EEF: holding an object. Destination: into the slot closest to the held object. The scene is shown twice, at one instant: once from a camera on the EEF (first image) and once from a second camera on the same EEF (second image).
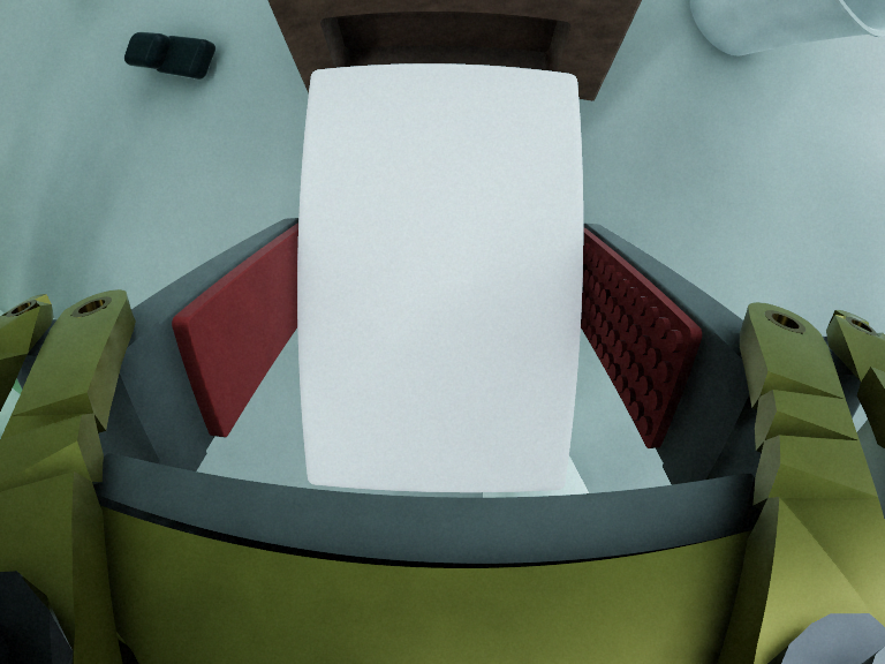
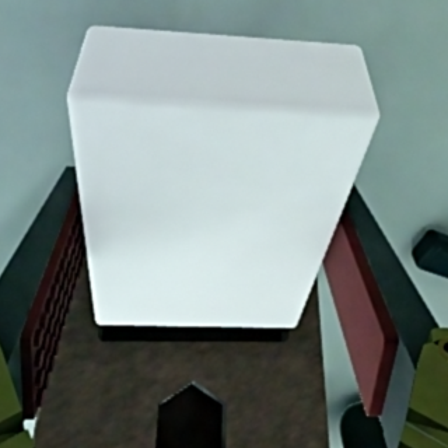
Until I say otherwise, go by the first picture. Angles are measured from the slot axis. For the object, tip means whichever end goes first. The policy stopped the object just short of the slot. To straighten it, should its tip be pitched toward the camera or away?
Its tip should be pitched away from the camera.
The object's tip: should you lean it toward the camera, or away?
away
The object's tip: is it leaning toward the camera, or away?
toward
